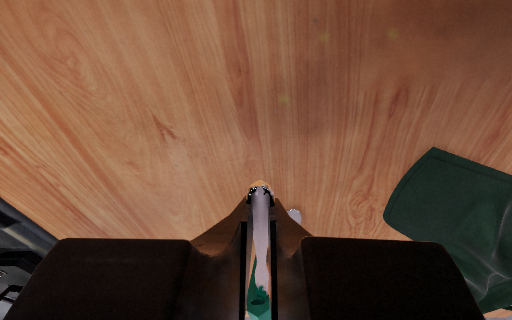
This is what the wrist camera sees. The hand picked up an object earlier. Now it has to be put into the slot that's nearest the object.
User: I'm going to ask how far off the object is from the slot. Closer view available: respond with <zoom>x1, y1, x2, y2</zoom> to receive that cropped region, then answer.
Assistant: <zoom>200, 220, 300, 320</zoom>
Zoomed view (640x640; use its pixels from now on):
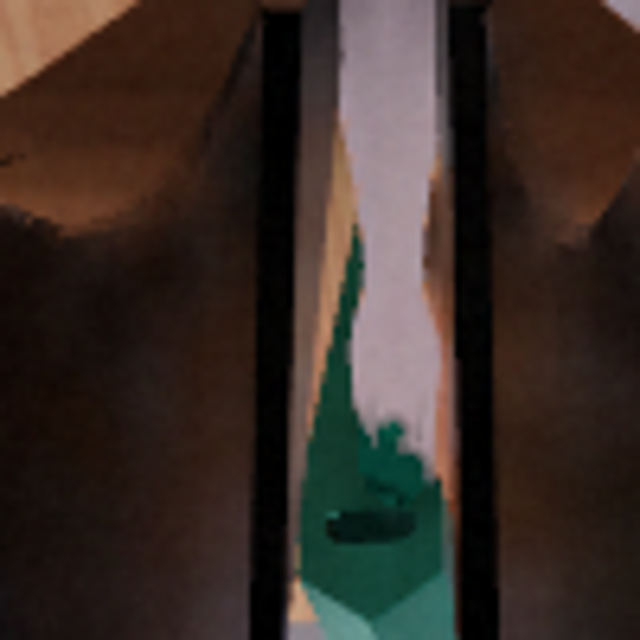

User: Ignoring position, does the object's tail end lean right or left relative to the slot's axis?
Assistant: Right

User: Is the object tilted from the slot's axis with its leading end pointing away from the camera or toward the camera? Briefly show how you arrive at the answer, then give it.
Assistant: Leading end at (397, 504)
50 mm back along its center line: (397, 400)
If it were straight, that would be at (363, 387)
The difference has a component of 23.9 px toward the camera
At about 7.41 px/mm, that's 23.9 / 7.41 = 3.2 mm
Its tail end leans asin(3.2 / 50) = 4° that way, so its leading end points away from the camera
Final answer: Away
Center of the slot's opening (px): (369, 526)
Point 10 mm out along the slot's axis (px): (363, 505)
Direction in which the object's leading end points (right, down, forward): [0.02, 0.70, 0.71]
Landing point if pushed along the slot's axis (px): (399, 511)
